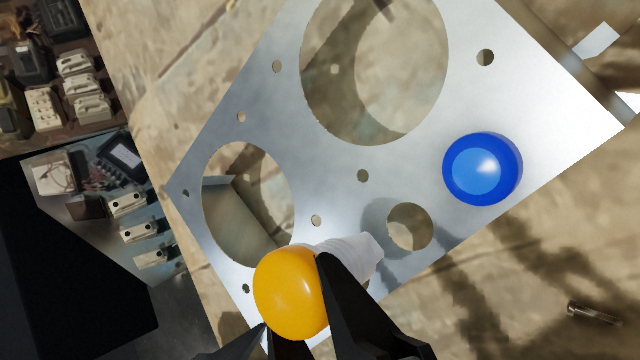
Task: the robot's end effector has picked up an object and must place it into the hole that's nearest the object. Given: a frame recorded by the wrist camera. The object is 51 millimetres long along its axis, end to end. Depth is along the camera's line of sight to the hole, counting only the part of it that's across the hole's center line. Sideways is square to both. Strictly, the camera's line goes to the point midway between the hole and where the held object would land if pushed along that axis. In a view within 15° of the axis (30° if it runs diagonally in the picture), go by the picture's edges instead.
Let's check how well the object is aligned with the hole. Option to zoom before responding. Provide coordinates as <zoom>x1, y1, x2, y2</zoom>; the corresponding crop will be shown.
<zoom>260, 130, 490, 360</zoom>
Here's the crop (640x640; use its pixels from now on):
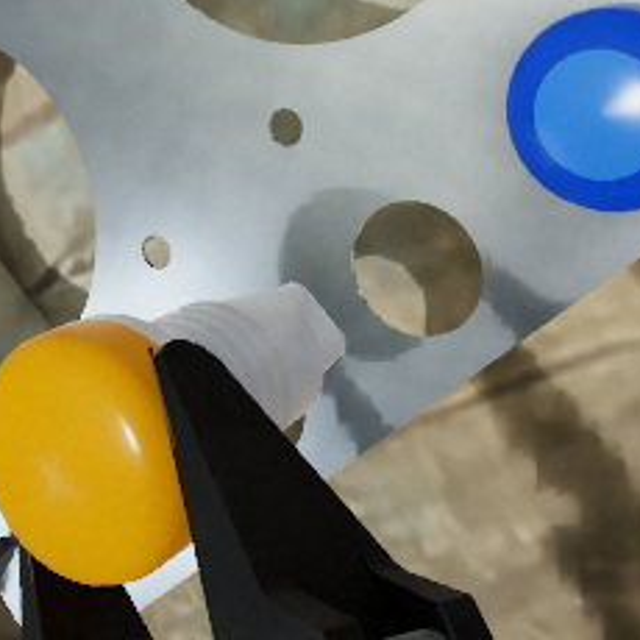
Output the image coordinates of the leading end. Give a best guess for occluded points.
(297, 338)
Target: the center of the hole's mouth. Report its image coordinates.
(415, 269)
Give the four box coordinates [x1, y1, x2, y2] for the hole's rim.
[351, 200, 483, 337]
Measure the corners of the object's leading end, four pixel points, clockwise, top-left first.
(241, 333), (302, 275), (356, 343), (292, 399)
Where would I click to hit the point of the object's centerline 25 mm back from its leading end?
(193, 395)
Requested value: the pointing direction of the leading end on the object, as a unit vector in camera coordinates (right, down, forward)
[0.58, -0.14, 0.80]
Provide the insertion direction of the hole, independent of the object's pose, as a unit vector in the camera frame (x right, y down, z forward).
[0.57, -0.15, 0.81]
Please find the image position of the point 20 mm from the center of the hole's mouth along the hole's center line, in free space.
(358, 303)
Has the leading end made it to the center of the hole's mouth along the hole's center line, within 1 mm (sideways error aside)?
No
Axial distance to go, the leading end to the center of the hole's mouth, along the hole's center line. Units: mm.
30.3 mm
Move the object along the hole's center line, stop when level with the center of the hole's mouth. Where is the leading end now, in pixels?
(389, 282)
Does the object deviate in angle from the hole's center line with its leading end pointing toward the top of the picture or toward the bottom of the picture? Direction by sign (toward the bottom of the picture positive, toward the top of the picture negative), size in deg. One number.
1
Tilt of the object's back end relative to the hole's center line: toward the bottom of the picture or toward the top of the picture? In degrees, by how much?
1 degree up
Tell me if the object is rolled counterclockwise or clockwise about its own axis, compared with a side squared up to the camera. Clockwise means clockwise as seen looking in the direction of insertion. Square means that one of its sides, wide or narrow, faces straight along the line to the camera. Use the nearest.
Counterclockwise
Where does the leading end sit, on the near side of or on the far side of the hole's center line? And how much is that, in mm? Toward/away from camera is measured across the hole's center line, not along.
5.0 mm to the far side
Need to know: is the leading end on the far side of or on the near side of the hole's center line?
Far side
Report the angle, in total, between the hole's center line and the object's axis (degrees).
1
